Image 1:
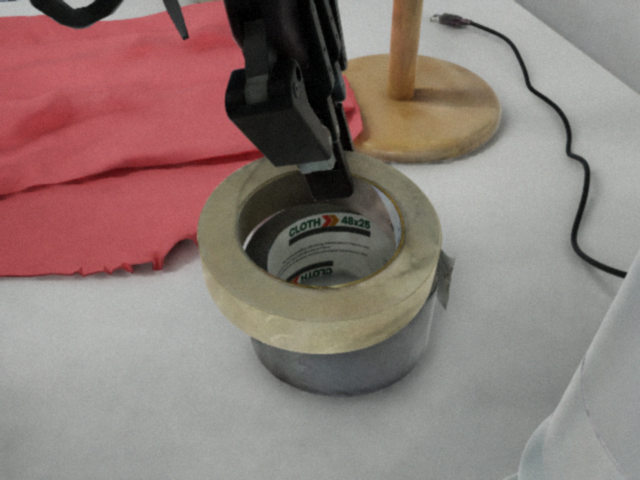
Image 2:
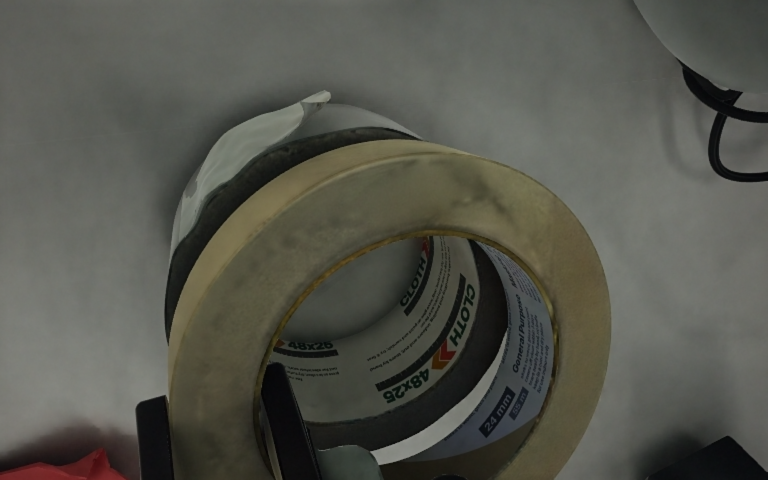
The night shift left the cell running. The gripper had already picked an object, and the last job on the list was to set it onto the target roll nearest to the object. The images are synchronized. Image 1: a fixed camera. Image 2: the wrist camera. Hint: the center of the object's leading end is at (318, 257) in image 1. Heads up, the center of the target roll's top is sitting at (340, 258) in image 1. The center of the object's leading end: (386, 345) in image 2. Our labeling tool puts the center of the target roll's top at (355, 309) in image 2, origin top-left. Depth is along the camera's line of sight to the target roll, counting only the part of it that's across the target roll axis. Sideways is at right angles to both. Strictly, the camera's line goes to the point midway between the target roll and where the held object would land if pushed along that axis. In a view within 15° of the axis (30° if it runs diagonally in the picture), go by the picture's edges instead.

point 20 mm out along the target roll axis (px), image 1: (340, 229)
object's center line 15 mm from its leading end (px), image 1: (319, 236)
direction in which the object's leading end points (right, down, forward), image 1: [-0.04, 0.68, 0.73]
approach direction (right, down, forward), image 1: [0.01, 0.74, 0.67]
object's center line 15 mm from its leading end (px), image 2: (406, 369)
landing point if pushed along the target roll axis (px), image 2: (380, 336)
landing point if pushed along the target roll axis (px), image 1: (318, 264)
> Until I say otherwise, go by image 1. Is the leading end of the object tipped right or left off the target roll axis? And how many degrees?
3° left
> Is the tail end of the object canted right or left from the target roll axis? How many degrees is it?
3° right
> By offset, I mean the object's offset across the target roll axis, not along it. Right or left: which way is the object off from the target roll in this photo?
It's off to the left.
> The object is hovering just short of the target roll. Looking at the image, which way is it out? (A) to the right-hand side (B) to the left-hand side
B
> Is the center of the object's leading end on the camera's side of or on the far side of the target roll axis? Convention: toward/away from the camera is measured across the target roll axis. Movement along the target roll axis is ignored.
camera's side
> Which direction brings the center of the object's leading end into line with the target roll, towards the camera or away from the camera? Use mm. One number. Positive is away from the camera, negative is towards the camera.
4.9
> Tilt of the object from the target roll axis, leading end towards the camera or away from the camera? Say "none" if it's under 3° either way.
away
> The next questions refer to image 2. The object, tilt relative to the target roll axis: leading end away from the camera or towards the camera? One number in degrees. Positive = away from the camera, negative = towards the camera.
2
